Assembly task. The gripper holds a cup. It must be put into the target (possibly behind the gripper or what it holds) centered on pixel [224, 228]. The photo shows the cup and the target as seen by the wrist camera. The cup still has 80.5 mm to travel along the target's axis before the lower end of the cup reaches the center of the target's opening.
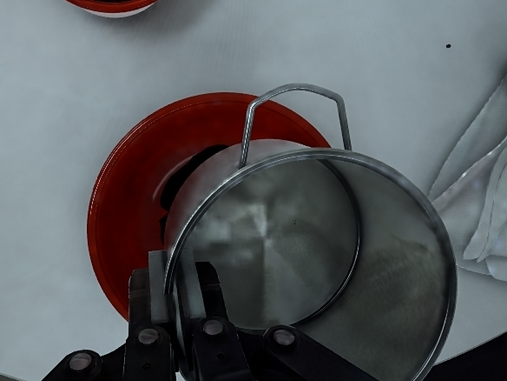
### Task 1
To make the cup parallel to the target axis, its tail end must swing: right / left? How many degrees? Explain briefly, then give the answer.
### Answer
Leading end at [264, 239]
50 mm back along its center line: [298, 280]
If it were straight, that would be at [302, 281]
The difference has a component of 4.1 px left
At about 2.78 px/mm, that's 4.1 / 2.78 = 1.5 mm
Its tail end leans asin(1.5 / 50) = 2° that way, so its leading end points right
Final answer: right, 2°
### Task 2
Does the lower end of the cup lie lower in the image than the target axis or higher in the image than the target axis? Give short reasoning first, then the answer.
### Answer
Leading end at [264, 239], target at [224, 228]
Gap along the axis ≈ 80.5 mm
Pushed straight in, it lands at [229, 199]
Its miss has a component of 28.9 px toward the top of the picture
Scale that way ≈ 1.64 px/mm
Offset = 28.9 / 1.64 = 17.6 mm
Final answer: higher
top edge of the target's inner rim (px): [225, 99]
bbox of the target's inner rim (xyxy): [95, 100, 344, 347]
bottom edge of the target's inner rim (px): [223, 348]
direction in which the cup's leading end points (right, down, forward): [-0.09, -0.13, 0.99]
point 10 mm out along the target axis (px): [227, 233]
